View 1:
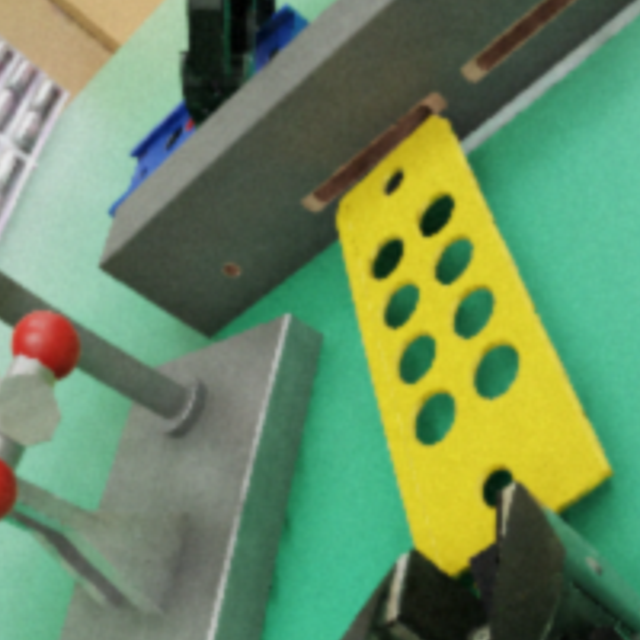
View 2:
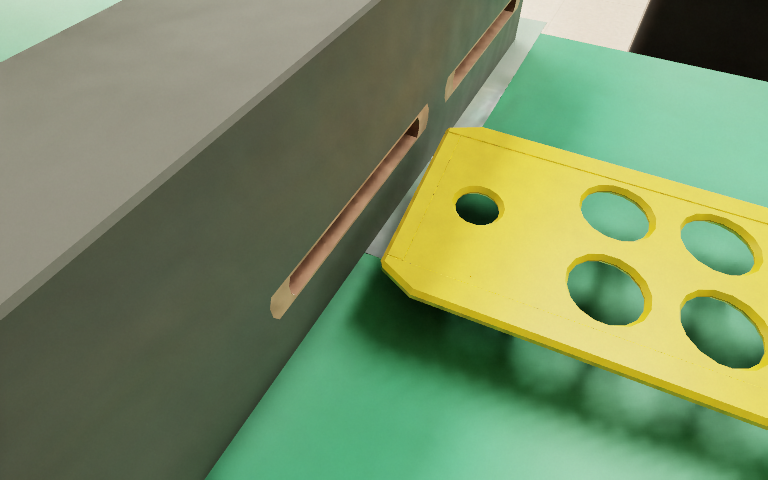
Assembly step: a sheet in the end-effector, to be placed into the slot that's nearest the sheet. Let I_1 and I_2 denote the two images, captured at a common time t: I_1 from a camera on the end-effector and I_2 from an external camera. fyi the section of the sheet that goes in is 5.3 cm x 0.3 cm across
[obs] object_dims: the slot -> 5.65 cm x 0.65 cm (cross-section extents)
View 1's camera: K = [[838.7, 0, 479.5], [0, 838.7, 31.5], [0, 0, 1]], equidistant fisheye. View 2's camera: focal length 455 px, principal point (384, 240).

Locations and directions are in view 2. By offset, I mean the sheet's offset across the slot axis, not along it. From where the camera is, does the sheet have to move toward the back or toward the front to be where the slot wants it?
front
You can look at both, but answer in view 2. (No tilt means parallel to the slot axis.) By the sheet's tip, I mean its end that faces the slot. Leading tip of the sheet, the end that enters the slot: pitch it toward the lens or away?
Away
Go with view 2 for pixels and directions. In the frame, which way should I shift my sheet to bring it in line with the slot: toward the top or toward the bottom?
bottom
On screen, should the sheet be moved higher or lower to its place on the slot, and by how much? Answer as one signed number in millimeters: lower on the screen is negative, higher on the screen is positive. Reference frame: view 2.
-5.3 mm
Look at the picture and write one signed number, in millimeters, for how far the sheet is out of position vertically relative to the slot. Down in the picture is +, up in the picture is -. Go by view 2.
-5.3 mm
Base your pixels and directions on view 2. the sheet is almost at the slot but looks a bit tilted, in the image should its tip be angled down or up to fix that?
its tip should be angled up.
